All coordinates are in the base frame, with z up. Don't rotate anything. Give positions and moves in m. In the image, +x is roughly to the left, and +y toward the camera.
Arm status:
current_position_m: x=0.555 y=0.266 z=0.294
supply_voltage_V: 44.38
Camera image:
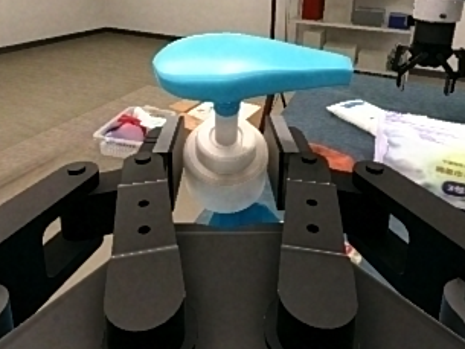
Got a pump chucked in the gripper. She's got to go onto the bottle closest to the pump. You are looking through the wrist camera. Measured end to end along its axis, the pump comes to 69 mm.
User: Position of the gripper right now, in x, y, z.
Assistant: x=0.555 y=0.266 z=0.294
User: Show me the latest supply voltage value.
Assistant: 44.38 V
